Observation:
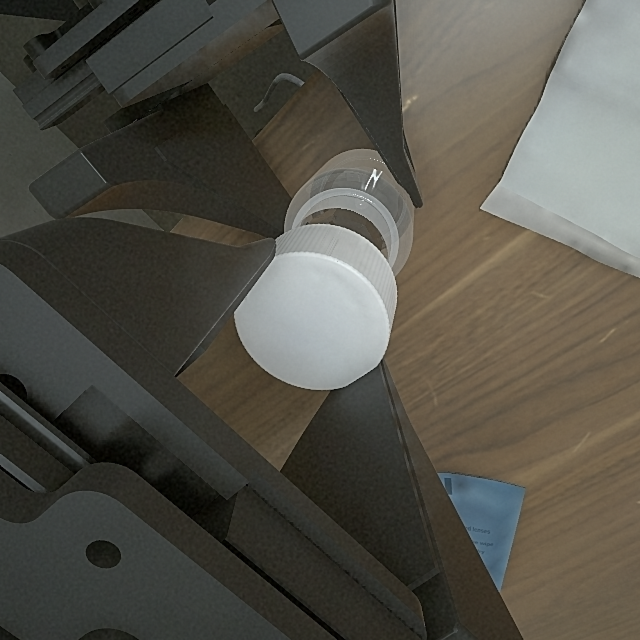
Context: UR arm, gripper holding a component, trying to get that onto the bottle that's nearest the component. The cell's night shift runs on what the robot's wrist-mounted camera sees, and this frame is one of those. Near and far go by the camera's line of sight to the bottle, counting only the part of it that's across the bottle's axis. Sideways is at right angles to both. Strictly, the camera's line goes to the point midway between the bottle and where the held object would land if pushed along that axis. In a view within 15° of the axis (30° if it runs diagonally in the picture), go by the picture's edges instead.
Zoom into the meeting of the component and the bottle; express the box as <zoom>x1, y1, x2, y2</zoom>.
<zoom>180, 140, 440, 400</zoom>
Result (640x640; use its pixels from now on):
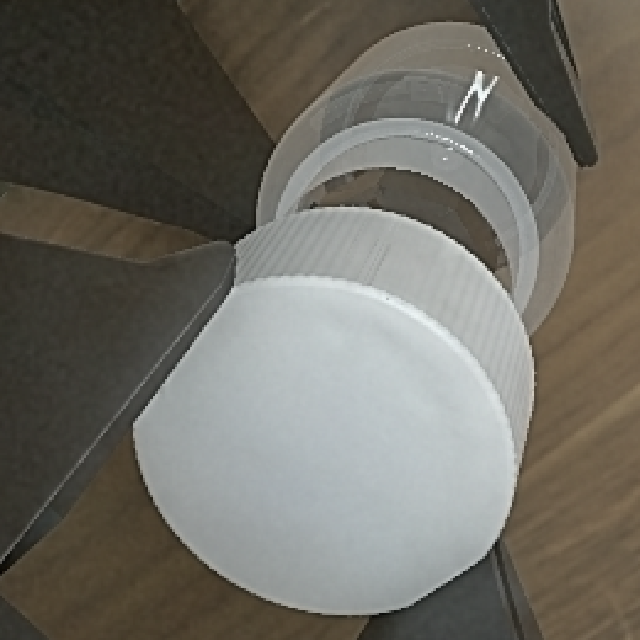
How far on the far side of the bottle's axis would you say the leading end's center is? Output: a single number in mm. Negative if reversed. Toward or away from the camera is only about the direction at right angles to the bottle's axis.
-2
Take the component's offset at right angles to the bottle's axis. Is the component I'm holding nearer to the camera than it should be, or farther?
It's nearer than it should be.
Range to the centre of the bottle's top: 16.9 cm
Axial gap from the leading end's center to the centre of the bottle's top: 32 mm
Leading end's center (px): (357, 373)
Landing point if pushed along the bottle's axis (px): (398, 276)
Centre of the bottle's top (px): (388, 287)
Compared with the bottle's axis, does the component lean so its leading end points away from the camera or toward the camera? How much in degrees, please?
Toward, 5°
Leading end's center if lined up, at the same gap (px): (345, 386)
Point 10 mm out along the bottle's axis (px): (376, 314)
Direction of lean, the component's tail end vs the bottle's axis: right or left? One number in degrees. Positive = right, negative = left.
-1
